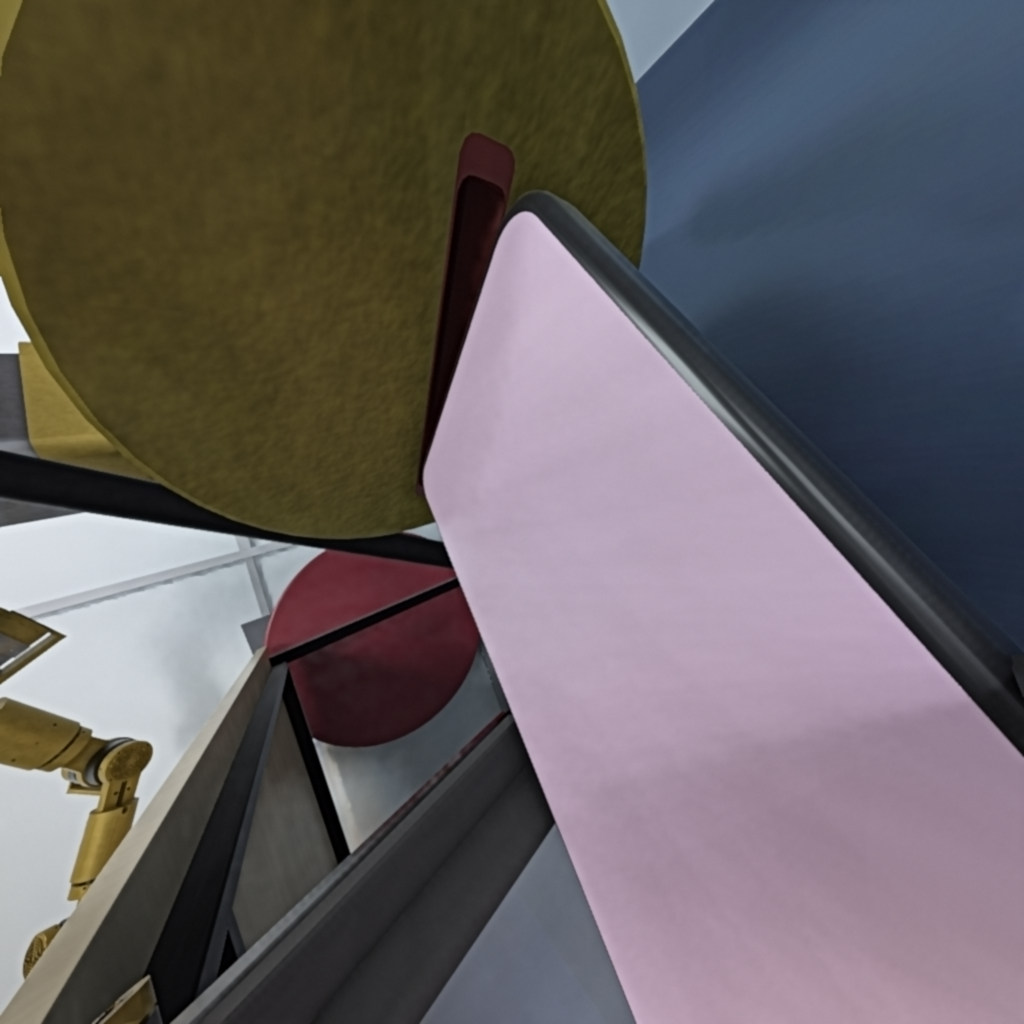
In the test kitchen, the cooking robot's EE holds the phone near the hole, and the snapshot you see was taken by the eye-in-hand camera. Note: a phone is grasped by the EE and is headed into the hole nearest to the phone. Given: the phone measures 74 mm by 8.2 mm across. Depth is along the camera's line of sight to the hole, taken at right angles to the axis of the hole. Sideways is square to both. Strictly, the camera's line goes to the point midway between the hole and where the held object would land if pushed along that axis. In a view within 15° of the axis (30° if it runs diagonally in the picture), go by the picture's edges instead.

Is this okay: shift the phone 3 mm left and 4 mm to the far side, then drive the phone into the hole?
Not yet. Tilt the phone's back end 9 degrees right, pivoting on its leading end. Turn it 3 degrees counterclockwise, as seen from its back end. Then make that move, and slide it straight in.
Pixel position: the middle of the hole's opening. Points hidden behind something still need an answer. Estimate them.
(449, 383)
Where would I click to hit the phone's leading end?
(462, 381)
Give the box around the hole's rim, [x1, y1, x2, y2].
[419, 175, 504, 485]
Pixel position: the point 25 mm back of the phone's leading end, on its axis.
(506, 464)
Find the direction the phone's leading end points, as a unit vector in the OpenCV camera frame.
[-0.42, -0.83, 0.36]
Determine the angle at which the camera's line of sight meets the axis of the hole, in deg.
42
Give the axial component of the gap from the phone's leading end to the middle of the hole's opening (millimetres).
7
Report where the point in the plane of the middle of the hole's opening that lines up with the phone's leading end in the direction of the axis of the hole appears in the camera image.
(449, 365)
